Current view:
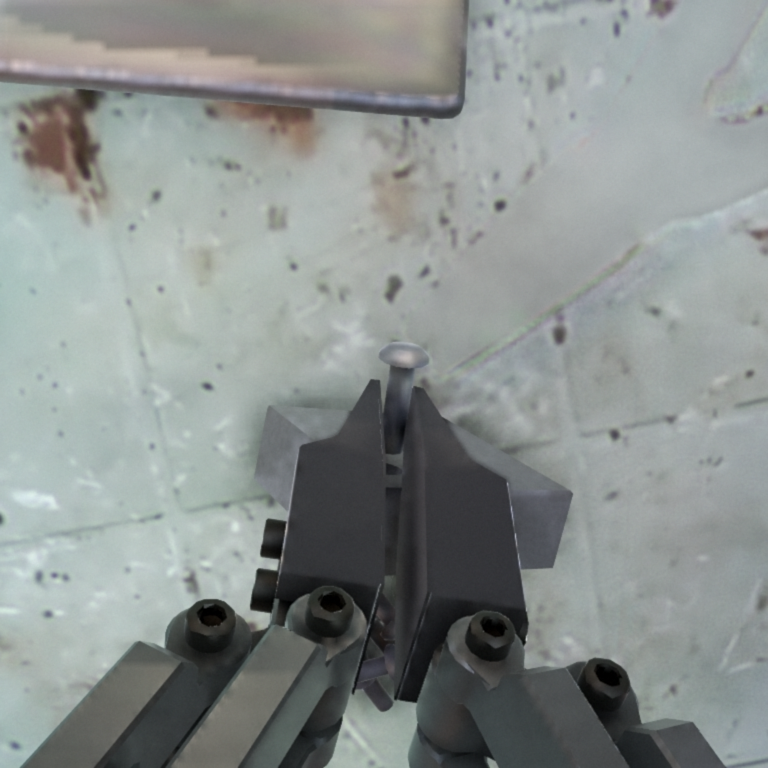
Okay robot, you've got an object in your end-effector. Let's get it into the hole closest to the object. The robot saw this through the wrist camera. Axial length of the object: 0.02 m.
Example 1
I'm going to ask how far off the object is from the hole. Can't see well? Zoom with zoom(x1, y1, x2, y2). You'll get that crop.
zoom(280, 310, 470, 500)
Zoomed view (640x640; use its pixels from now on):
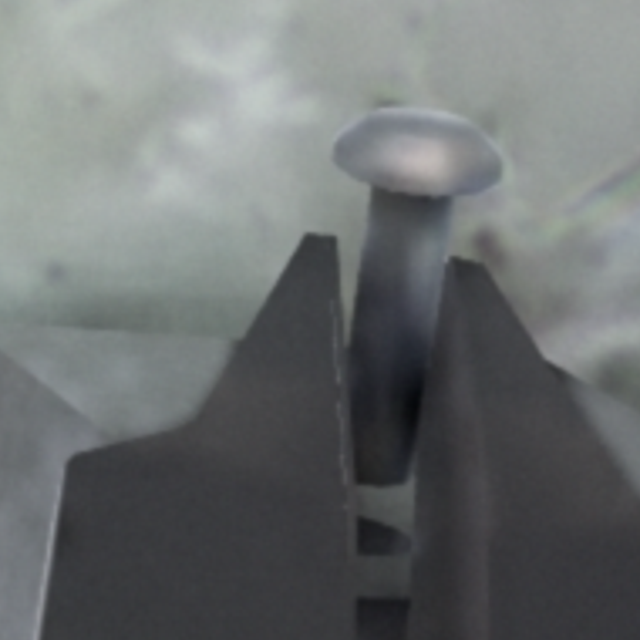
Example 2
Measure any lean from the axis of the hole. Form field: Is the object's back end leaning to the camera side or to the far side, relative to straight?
The back end leans 9° to the camera side.
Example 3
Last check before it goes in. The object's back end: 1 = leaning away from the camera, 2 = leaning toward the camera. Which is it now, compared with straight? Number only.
2
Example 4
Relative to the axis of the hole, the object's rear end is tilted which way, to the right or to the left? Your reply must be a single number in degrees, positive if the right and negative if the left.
-4
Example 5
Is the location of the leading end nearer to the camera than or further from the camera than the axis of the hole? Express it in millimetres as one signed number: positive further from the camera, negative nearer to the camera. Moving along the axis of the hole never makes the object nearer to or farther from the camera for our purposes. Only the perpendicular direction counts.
5.2
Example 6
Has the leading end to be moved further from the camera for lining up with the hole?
no
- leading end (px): [371, 470]
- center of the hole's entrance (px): [349, 532]
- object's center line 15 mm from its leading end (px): [410, 214]
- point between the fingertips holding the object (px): [380, 263]
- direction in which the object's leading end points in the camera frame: [-0.13, 0.93, 0.35]
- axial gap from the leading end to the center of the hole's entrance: 2.2 mm
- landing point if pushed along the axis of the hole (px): [363, 507]
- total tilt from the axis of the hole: 10°
